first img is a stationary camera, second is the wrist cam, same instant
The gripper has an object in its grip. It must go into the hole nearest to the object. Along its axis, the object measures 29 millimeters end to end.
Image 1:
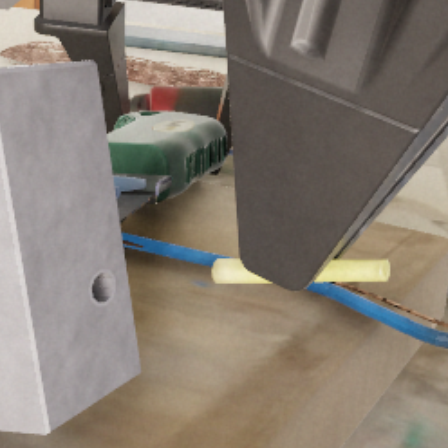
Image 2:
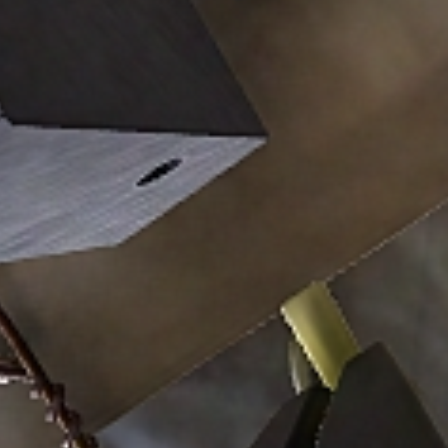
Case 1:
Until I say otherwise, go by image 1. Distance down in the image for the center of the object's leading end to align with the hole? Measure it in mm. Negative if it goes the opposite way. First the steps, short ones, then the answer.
Leading end at (218, 270), hole at (102, 287)
Gap along the axis ≈ 17.0 mm
Pushed straight in, it lands at (128, 269)
Its miss has a component of 19.0 px up in the image
Scale that way ≈ 6.21 px/mm
Offset = 19.0 / 6.21 = 3.1 mm
Answer: 3.1

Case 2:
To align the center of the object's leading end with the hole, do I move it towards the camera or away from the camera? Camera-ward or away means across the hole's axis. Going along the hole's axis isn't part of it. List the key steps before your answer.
Image 1: leading end at (218, 270), hole at (102, 287)
Image 2: leading end at (301, 292), hole at (161, 171)
Let g be the gap along the axis, d the offset away from image 1's camera, and s the offset downward in image 1
s ≈ -3.1 mm
In image 1 it looks 17.2 mm out along the axis: 0.78 g + 0.62 d + 0.01 s = 17.2
In image 2 it looks 5.9 mm across the axis (right is positive): 1.0 d + 0.07 s = 5.9
Solving: g = 17.2 mm, d = 6.1 mm
Answer: towards
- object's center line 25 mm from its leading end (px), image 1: (364, 270)
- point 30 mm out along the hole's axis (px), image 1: (272, 291)
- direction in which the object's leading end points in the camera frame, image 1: [-0.95, 0.03, 0.31]
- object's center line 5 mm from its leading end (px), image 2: (329, 343)
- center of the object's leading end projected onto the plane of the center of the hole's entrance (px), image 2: (211, 132)

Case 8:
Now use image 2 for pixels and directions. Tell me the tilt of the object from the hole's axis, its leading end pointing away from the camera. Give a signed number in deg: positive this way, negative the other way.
1
